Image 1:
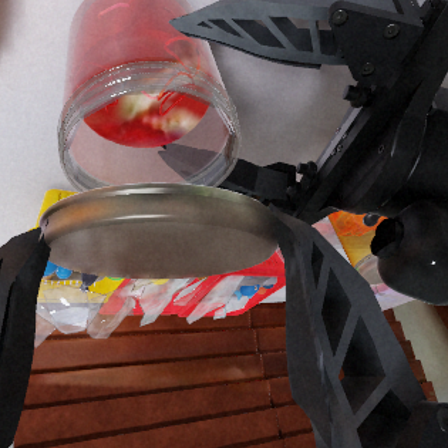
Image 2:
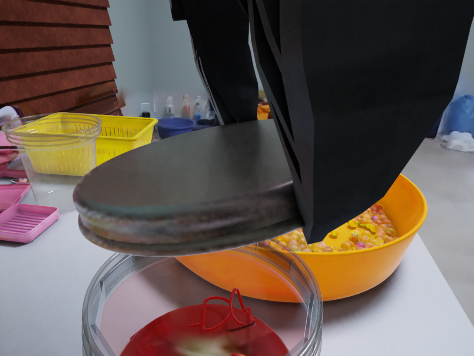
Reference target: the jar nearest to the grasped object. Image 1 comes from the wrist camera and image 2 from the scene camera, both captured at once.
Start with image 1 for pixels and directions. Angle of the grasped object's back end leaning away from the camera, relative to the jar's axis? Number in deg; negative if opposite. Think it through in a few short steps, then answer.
If it were straight, the grasped object would be seen about 60° from end-on
It's seen about 72° from end-on
Its back end leans 72 - 60 = 12° away from the camera, so its leading end points toward the camera
Answer: +12
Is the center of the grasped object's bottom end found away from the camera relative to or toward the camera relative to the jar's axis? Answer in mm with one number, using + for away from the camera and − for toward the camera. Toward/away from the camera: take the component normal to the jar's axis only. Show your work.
Image 1: leading end at [160, 232], jar at [154, 162]
Image 2: leading end at [221, 179], jar at [206, 282]
Let g be the gap along the axis, d the offset away from image 1's camera, and s the offset to the right in image 1
s ≈ -1.1 mm
In image 1 it looks 26.7 mm out along the axis: 0.75 g + 0.66 d = 26.7
In image 2 it looks 4.4 mm across the axis (right is positive): -0.98 d + 0.2 s = 4.4
Solving: g = 39.7 mm, d = -4.7 mm
Answer: -4.7
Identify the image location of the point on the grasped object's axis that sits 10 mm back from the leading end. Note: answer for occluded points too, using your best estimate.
[160, 258]
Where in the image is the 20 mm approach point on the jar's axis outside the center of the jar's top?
[158, 197]
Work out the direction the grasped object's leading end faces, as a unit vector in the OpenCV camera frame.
[-0.02, -0.90, 0.43]
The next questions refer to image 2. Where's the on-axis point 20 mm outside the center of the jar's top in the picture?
[207, 235]
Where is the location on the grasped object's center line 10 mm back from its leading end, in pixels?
[215, 149]
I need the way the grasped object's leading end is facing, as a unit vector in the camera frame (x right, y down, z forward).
[0.18, 0.93, 0.33]
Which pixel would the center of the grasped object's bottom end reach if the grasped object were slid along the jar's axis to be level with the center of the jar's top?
[218, 278]
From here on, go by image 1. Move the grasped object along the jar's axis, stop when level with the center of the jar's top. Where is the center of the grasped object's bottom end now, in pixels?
[150, 155]
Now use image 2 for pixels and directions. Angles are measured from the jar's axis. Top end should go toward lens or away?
toward
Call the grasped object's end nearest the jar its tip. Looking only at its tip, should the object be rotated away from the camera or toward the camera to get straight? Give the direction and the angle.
Away from the camera, 5°
